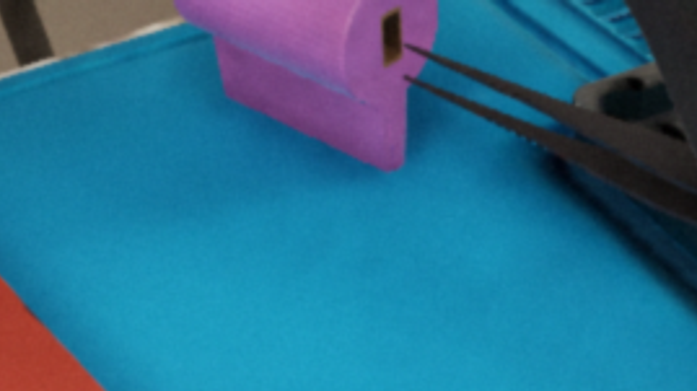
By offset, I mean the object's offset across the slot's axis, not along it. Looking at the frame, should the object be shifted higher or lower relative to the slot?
Higher

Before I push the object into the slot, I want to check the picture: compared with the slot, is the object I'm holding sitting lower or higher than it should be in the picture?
lower

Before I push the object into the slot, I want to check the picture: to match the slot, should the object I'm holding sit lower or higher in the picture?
higher

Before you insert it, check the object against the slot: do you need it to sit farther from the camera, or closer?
Closer
